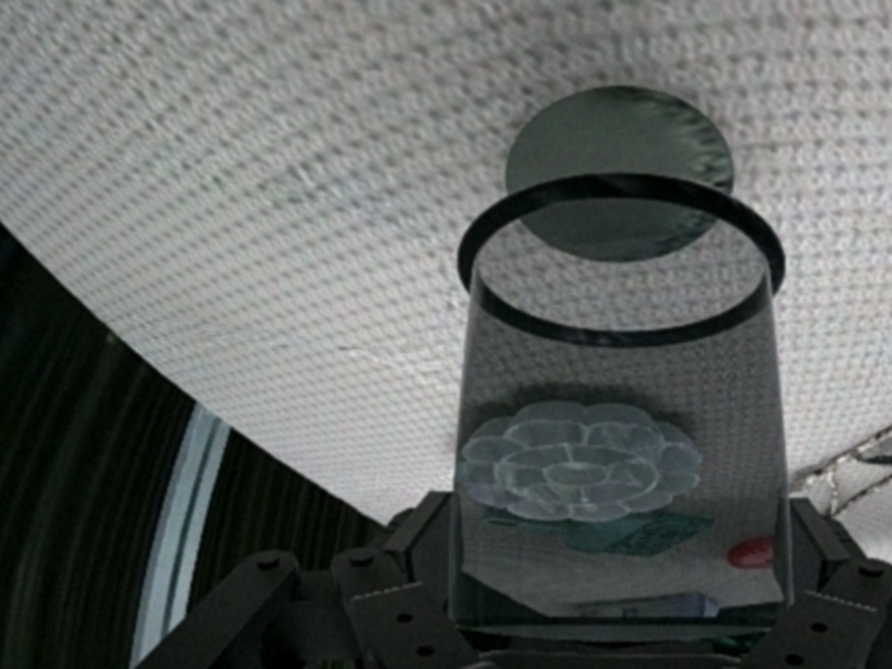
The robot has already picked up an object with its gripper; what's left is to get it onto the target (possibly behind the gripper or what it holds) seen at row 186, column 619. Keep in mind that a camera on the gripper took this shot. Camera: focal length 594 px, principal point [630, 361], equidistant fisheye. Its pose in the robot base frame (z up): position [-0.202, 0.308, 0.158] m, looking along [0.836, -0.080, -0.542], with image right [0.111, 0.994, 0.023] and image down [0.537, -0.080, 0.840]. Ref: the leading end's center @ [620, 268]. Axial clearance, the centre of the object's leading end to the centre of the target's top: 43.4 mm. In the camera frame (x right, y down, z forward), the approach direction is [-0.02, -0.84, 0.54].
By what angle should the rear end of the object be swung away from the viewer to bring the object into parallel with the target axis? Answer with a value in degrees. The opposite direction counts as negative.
-11

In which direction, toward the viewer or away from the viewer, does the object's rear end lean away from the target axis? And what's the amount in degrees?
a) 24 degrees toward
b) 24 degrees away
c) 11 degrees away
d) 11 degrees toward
c

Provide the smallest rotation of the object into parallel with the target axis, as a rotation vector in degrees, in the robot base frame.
[-2, -11, 0]

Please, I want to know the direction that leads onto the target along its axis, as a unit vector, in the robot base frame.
[0.00, 0.00, -1.00]

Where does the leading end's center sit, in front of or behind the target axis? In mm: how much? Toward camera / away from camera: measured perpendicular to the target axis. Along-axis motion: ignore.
6.6 mm in front

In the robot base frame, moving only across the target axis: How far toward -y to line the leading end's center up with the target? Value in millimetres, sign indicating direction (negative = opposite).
+0.4

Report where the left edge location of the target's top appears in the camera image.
[505, 190]

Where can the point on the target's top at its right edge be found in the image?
[734, 186]

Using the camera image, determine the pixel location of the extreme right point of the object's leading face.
[775, 270]

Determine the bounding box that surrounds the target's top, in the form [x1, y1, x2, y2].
[505, 90, 734, 262]

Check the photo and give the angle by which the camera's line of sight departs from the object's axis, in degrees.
59

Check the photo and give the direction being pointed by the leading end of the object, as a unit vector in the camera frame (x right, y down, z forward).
[0.00, -0.93, 0.37]

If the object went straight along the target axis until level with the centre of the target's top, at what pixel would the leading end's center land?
[618, 171]

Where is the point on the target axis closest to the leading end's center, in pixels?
[621, 283]
